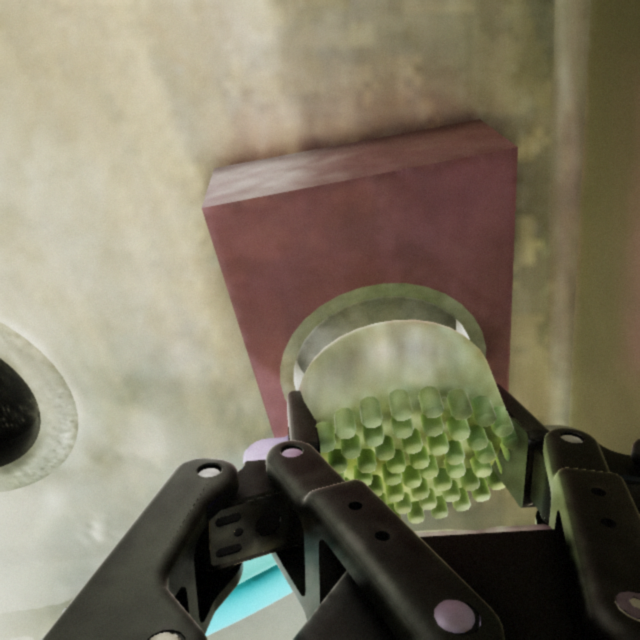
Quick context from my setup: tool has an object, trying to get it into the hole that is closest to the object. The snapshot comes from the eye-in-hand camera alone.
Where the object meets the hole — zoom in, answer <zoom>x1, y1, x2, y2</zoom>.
<zoom>240, 200, 580, 540</zoom>
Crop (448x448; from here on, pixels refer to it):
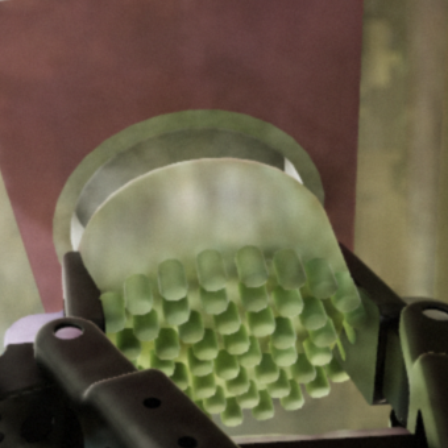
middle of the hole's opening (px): [189, 228]
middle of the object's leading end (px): [198, 238]
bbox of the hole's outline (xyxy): [70, 126, 306, 311]
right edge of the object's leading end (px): [316, 212]
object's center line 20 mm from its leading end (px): [213, 306]
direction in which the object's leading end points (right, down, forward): [-0.07, -0.69, 0.72]
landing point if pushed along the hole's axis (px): [191, 212]
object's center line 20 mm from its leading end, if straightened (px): [214, 295]

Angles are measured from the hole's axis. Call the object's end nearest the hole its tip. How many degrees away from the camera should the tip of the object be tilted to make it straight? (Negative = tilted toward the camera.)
10°

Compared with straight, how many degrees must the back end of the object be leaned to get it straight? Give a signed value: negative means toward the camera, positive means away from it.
-10°

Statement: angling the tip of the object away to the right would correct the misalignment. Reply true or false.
false

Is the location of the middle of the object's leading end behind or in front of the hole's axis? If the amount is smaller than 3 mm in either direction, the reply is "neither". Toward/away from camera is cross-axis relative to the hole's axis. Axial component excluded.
in front

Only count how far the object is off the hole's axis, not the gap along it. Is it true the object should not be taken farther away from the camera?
No
